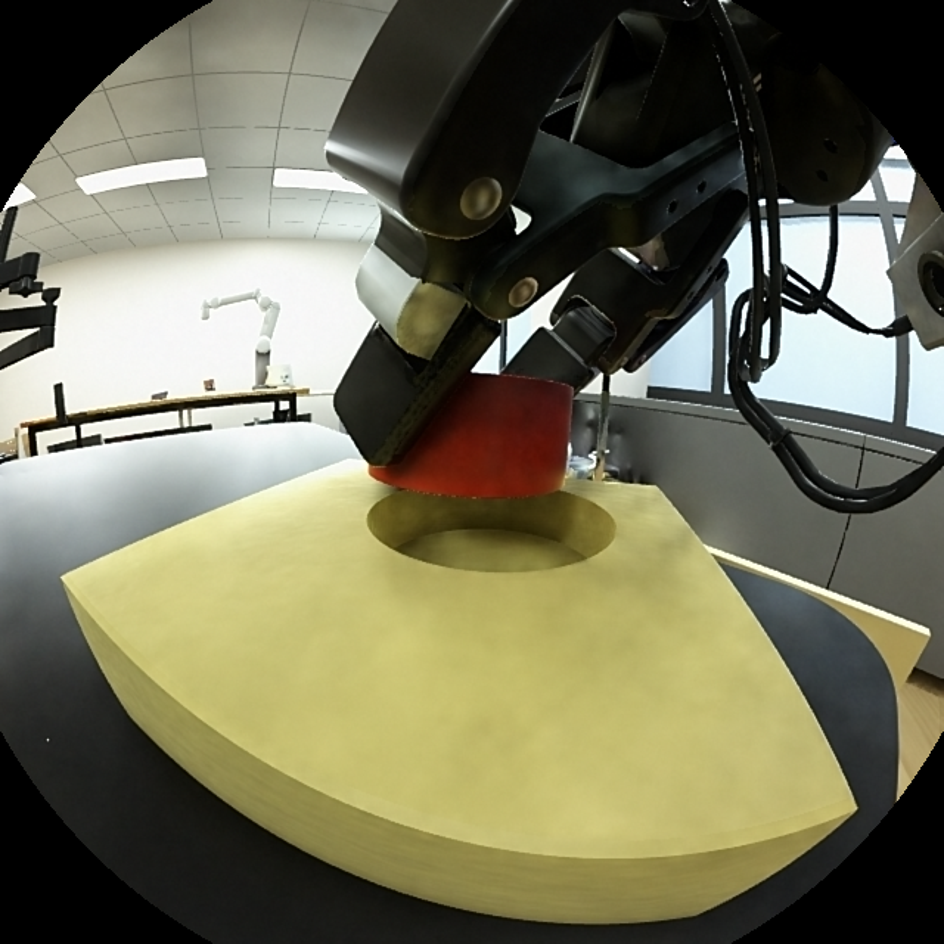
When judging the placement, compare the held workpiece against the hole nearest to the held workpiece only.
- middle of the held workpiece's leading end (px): [466, 473]
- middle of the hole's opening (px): [492, 512]
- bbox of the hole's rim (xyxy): [366, 480, 616, 572]
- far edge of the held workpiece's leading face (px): [469, 458]
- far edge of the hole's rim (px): [489, 480]
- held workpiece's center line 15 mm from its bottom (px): [470, 416]
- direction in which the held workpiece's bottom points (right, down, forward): [-0.07, 0.98, 0.18]
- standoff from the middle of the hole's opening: 3.4 mm
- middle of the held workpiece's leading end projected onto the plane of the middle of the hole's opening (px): [466, 485]
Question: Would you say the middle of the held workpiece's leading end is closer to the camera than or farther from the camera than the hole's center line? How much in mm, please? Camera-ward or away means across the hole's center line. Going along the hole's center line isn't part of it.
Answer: 20.3 mm farther
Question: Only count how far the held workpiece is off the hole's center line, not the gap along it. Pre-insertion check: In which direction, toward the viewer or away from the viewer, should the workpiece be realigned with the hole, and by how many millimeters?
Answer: Toward the viewer, 20.3 mm
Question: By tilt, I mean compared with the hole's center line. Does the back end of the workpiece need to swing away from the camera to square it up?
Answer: No
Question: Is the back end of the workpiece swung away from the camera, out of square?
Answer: Yes
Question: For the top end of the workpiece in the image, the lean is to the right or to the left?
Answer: right
